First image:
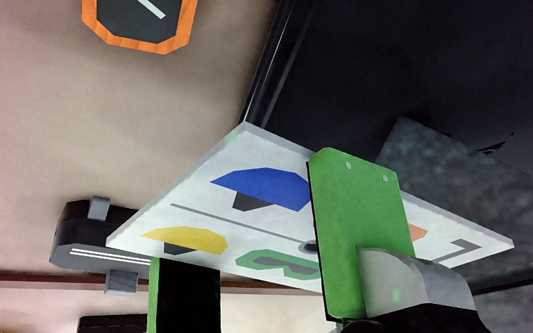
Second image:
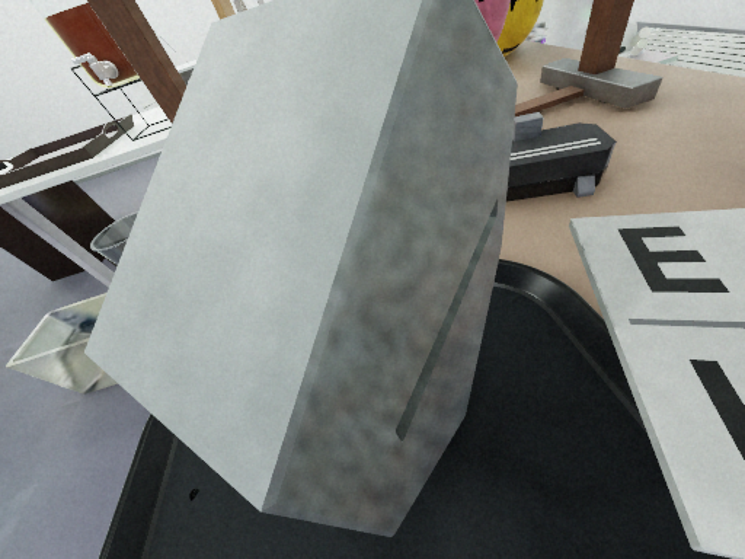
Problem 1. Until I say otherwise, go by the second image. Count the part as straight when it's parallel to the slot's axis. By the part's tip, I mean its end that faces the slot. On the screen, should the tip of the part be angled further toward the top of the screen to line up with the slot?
Yes

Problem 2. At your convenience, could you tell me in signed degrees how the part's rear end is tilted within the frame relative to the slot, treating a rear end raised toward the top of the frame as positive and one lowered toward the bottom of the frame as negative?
+13°

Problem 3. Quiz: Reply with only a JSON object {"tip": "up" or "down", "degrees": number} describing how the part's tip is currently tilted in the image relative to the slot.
{"tip": "down", "degrees": 13}

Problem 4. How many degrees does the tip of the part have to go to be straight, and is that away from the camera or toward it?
12°, away from the camera

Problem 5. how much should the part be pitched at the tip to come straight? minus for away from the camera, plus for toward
-12°

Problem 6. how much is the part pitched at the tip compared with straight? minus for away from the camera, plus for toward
+12°
